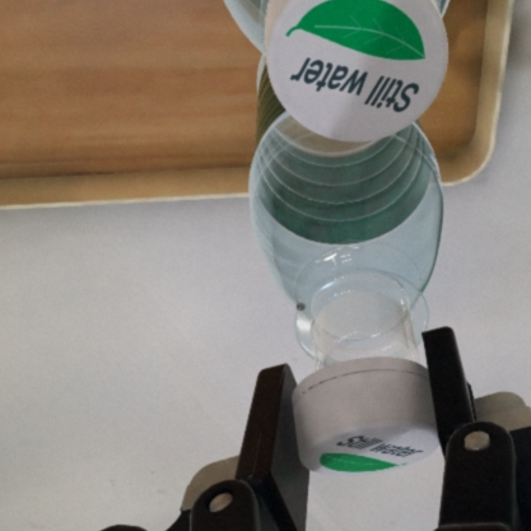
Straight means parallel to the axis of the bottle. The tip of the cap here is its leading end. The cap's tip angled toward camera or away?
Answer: toward

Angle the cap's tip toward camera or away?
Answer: away

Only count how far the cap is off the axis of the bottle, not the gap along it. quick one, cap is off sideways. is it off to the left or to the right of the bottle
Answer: to the left

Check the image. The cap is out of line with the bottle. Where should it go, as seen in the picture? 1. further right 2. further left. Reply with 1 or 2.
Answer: 1

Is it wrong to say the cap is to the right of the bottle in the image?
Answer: Yes
